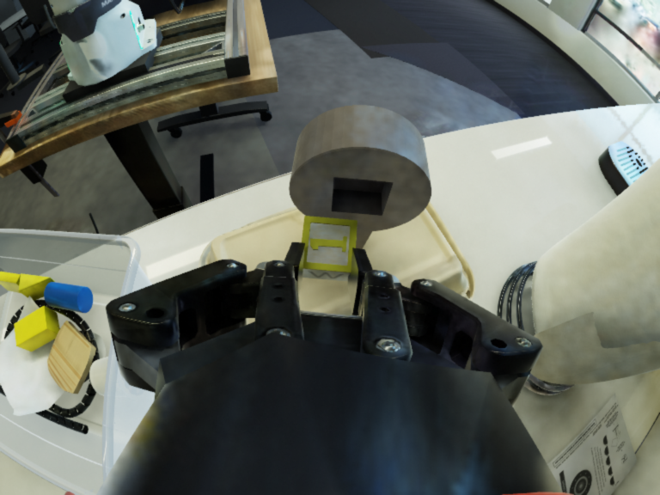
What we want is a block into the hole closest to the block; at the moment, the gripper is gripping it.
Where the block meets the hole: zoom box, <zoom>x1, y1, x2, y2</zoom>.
<zoom>240, 130, 420, 310</zoom>
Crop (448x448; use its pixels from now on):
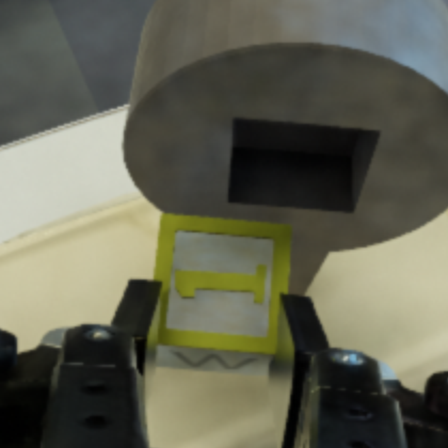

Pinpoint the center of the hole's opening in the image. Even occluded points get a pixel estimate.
[298, 169]

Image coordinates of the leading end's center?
[224, 241]

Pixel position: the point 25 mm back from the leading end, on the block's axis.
[214, 344]

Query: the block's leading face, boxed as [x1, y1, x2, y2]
[160, 213, 292, 265]

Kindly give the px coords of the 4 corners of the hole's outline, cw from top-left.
[233, 117], [381, 131], [353, 213], [227, 202]

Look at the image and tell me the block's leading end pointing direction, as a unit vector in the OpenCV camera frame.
[0.08, -0.96, 0.26]

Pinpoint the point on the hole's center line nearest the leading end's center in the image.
[298, 212]

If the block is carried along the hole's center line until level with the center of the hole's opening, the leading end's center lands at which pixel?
[227, 199]

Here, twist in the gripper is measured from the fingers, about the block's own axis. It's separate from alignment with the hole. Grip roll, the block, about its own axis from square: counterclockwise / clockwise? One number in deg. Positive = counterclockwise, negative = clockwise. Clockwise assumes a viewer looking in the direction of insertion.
+2

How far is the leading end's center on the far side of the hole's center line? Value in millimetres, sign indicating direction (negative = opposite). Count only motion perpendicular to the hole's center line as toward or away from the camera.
+14.6

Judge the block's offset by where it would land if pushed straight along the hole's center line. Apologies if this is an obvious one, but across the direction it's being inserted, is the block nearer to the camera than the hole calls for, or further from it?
further

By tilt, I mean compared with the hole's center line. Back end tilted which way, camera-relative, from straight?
Away from the camera.

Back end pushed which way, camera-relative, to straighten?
Toward the camera.

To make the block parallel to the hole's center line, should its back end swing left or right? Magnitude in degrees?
right, 1 degree

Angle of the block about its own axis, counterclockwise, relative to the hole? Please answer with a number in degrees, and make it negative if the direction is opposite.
-1
